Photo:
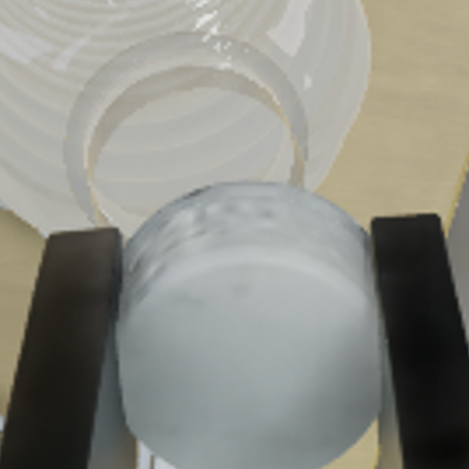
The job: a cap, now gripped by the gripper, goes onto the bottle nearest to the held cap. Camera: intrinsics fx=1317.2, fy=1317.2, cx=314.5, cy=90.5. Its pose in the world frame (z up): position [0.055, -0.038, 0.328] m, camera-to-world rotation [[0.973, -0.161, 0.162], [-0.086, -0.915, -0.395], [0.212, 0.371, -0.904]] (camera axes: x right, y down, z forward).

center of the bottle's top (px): (191, 161)
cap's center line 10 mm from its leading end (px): (251, 362)
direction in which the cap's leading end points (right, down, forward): [-0.05, -0.38, 0.92]
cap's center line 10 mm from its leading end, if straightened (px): (268, 361)
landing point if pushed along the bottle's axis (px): (207, 173)

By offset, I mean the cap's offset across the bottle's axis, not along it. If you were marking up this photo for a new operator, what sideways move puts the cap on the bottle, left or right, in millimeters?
Left, 1 mm

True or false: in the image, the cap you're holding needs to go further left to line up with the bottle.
True

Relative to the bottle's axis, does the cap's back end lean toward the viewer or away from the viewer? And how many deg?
2° toward

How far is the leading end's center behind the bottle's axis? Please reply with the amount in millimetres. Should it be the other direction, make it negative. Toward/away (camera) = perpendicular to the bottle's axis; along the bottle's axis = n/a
+2

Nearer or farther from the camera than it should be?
farther

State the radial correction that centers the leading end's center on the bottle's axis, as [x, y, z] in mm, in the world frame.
[-1.7, 1.9, 0.0]

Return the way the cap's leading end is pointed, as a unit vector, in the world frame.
[0.16, -0.02, -0.99]

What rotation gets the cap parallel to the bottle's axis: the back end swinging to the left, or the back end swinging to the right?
right

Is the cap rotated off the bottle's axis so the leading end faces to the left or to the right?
right

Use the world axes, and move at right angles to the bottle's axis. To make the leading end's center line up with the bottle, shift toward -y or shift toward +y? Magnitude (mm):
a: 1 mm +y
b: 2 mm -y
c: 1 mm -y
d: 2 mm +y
d
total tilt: 9°
